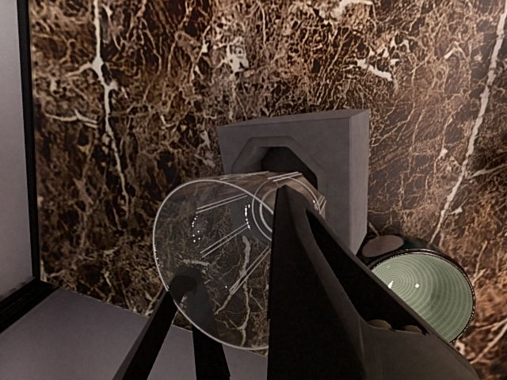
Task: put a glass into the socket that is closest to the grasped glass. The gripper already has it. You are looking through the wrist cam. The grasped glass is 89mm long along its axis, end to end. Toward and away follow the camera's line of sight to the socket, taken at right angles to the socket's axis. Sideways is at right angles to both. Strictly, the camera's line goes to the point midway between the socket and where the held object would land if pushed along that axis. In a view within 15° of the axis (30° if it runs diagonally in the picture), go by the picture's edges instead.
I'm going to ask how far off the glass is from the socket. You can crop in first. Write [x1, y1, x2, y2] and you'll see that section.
[150, 90, 400, 340]
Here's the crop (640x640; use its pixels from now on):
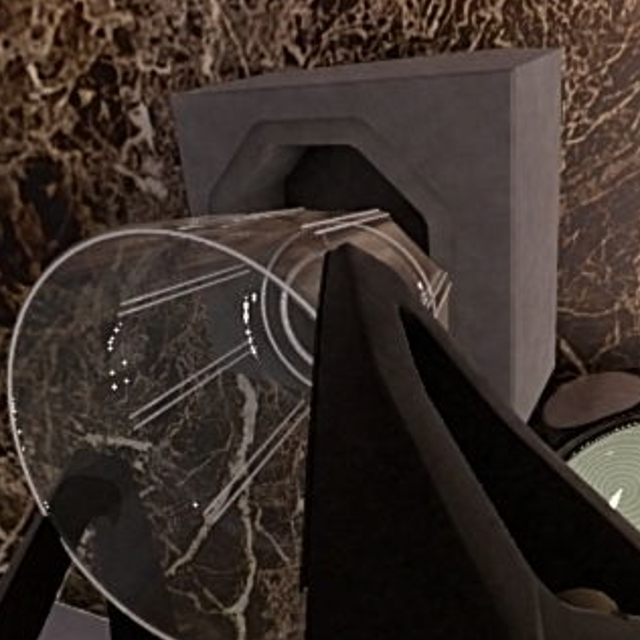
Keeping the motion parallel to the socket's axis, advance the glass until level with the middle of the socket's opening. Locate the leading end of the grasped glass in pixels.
(357, 301)
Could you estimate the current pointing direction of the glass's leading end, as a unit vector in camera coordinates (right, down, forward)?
[0.45, -0.21, 0.87]
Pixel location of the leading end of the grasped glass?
(344, 312)
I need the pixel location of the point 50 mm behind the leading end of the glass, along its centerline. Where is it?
(269, 374)
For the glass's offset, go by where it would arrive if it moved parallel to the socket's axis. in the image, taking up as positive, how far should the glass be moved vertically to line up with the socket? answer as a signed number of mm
+17 mm
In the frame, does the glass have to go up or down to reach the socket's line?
It has to go up in the frame.
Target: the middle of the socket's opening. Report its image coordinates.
(320, 259)
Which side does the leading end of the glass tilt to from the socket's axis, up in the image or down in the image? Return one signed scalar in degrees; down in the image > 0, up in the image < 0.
1
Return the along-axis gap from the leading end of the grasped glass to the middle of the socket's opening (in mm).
8 mm
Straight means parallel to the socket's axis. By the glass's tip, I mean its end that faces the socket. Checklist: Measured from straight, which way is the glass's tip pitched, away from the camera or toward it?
The tip is pitched 12° away from the camera.
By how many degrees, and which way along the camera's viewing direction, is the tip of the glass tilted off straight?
12° away from the camera
